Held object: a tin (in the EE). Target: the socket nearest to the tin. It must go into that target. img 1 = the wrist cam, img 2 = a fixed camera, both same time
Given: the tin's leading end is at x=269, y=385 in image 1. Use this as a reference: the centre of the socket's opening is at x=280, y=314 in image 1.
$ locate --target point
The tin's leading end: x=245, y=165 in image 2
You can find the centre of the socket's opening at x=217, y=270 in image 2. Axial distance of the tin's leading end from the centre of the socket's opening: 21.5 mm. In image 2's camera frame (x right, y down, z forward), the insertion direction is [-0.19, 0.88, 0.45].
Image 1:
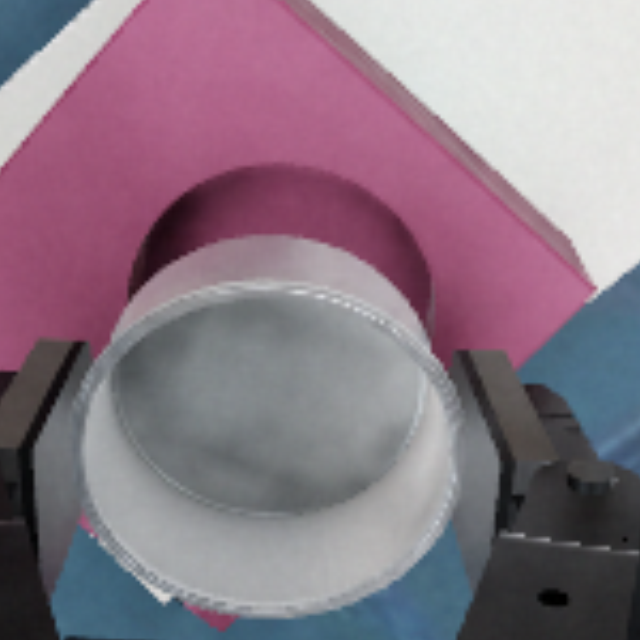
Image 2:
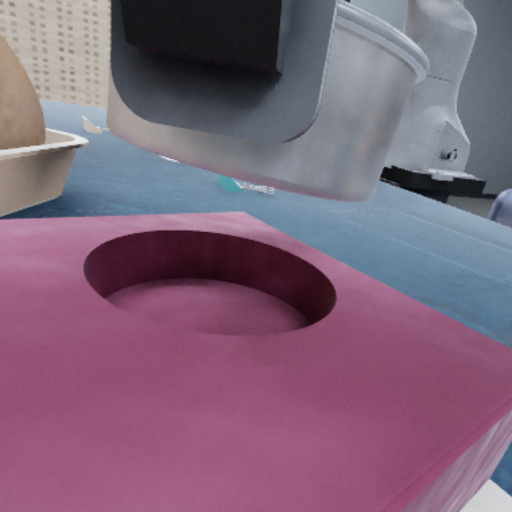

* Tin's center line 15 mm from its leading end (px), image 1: x=267, y=439
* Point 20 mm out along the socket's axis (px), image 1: x=269, y=364
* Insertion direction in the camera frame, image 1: [0.08, -0.22, 0.97]
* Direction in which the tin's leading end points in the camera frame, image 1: [0.01, -0.28, 0.96]
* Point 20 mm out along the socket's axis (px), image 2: x=230, y=170
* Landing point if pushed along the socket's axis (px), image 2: x=230, y=273
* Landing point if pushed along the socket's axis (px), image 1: x=280, y=329

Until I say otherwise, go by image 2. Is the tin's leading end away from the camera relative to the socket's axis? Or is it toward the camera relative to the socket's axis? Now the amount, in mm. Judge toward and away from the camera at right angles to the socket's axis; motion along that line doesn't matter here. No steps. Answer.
Toward, 0.4 mm

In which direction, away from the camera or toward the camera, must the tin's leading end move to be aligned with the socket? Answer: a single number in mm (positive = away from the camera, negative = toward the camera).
0.4

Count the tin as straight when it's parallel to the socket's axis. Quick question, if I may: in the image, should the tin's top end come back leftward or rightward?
It should come back 4.3° leftward.

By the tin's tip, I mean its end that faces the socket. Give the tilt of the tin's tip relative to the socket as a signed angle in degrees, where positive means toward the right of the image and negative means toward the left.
-4.3°

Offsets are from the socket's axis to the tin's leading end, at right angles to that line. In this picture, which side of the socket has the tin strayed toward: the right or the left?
It has strayed toward the right.

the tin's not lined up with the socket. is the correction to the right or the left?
to the left
